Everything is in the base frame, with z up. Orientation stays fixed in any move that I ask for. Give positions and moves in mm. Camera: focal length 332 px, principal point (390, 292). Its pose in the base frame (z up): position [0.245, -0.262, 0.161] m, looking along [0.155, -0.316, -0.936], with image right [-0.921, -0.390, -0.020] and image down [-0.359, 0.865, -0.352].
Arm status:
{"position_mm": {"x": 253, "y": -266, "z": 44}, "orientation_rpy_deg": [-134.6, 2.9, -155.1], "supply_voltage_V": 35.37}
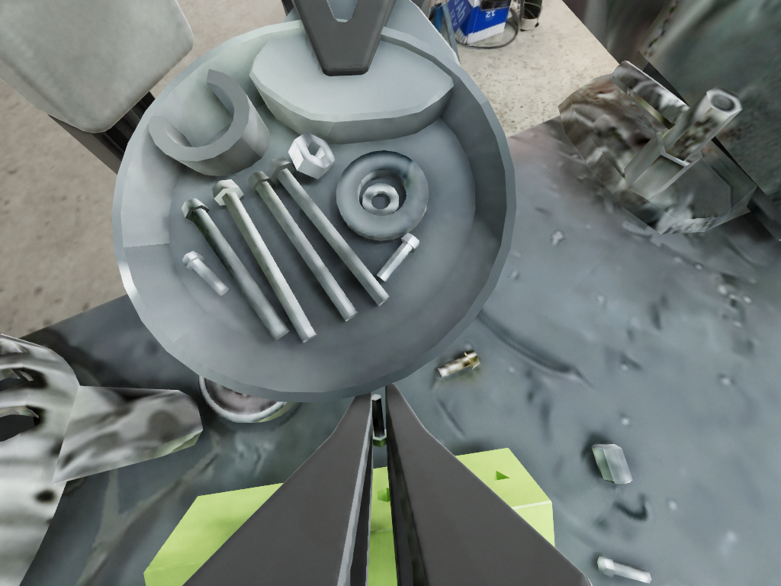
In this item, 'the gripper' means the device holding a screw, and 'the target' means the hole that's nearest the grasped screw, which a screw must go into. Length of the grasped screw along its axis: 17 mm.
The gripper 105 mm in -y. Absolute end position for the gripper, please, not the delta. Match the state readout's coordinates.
{"x": 253, "y": -371, "z": 44}
